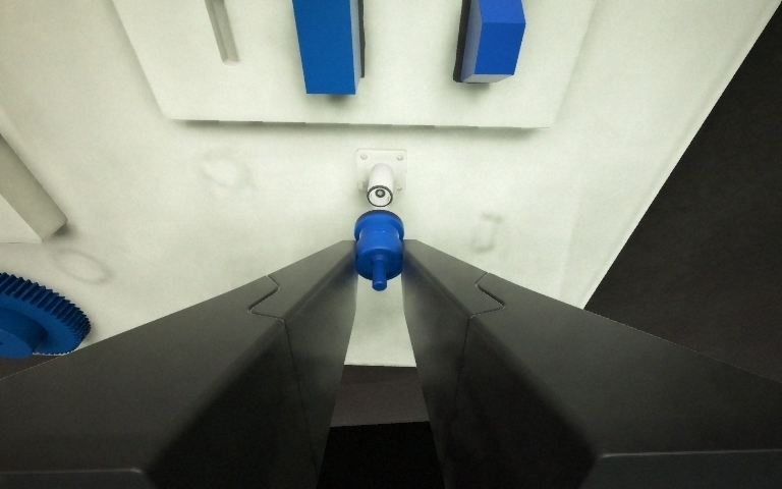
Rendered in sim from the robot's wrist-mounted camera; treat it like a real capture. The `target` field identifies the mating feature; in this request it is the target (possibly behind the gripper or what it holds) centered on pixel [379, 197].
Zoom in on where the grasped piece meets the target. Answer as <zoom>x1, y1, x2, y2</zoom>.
<zoom>280, 120, 460, 300</zoom>
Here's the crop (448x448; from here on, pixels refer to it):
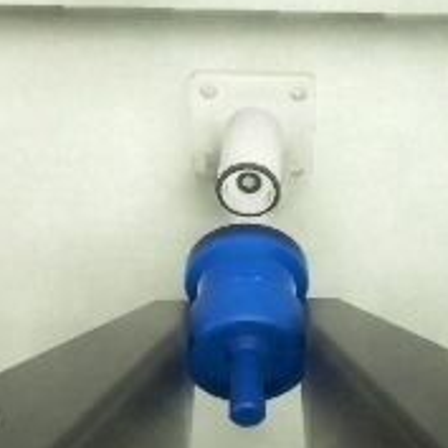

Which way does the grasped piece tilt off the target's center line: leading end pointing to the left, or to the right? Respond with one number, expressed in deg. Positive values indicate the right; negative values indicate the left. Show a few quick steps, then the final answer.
Leading end at [246, 269]
20 mm back along its center line: [247, 400]
If it were straight, that would be at [236, 398]
The difference has a component of 11.4 px to the right
At about 10.06 px/mm, that's 11.4 / 10.06 = 1.1 mm
Its rear end leans asin(1.1 / 20) = 3° that way, so its leading end points to the left
=> -3

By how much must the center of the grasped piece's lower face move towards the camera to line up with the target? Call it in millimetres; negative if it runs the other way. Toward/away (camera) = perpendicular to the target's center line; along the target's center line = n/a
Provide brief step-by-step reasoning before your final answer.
Leading end at [246, 269], target at [248, 192]
Gap along the axis ≈ 15.0 mm
Pushed straight on, it lands at [252, 195]
Its miss has a component of 2.7 px further from the camera
Scale that way ≈ 6.43 px/mm
Offset = 2.7 / 6.43 = 0.4 mm
=> 0.4

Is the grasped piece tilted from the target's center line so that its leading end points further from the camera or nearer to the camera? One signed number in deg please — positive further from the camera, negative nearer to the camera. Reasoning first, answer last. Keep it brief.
Leading end at [246, 269]
20 mm back along its center line: [247, 400]
If it were straight, that would be at [236, 398]
The difference has a component of 1.3 px further from the camera
At about 6.74 px/mm, that's 1.3 / 6.74 = 0.2 mm
Its rear end leans asin(0.2 / 20) = 1° that way, so its leading end points nearer to the camera
=> -1

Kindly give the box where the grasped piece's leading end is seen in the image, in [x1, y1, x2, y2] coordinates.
[185, 220, 307, 314]

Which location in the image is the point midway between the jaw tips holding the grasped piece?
[257, 327]

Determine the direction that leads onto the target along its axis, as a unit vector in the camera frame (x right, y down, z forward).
[0.03, -0.67, 0.74]

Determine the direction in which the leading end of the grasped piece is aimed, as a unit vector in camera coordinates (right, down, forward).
[-0.03, -0.68, 0.73]

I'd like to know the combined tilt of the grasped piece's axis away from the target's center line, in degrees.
3
